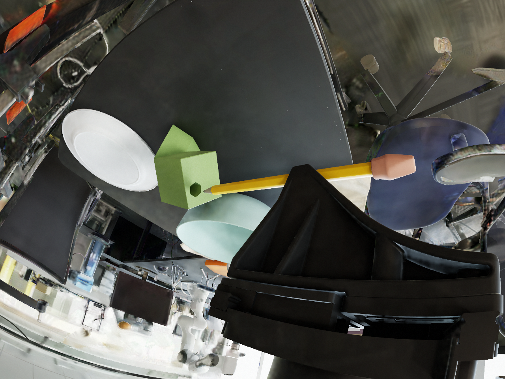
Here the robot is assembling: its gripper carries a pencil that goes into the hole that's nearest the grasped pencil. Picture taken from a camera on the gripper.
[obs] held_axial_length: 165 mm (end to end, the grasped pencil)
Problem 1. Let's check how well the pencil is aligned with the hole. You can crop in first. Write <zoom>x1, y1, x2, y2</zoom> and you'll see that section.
<zoom>140, 140, 240, 240</zoom>
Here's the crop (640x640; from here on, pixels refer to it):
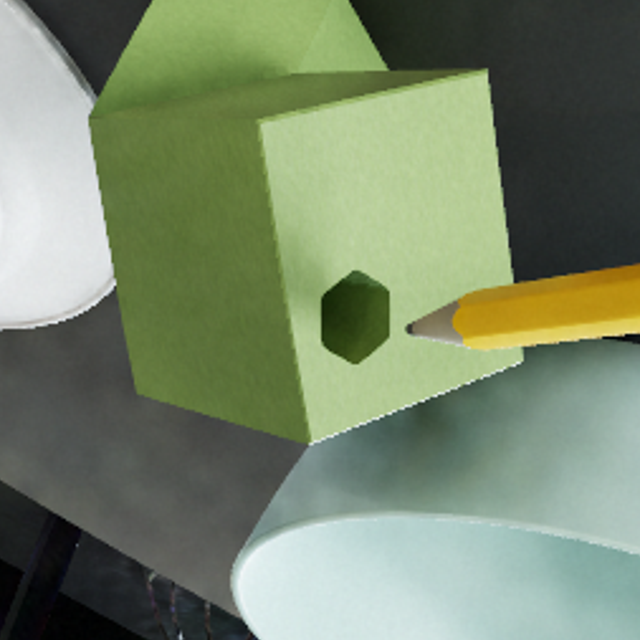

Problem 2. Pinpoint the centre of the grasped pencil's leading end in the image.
(408, 329)

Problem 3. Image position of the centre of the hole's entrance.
(356, 317)

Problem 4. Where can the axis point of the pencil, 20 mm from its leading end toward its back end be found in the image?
(504, 316)

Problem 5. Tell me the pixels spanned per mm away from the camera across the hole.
5.5

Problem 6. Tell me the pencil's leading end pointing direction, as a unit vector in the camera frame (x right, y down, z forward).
[-0.75, 0.09, 0.65]

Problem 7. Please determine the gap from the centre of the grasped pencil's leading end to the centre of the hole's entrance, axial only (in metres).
0.015

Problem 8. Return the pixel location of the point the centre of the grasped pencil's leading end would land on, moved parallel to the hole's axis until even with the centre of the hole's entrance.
(346, 318)

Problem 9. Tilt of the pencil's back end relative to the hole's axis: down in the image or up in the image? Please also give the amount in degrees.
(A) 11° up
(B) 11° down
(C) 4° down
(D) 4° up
A

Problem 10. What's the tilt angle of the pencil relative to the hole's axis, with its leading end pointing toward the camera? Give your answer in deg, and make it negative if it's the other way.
-3

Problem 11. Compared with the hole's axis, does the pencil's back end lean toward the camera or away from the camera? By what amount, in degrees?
3° toward

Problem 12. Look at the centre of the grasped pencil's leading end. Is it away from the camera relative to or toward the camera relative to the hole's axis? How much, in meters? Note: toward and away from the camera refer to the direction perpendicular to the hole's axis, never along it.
0.002 m toward

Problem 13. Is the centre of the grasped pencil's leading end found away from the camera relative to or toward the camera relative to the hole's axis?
toward
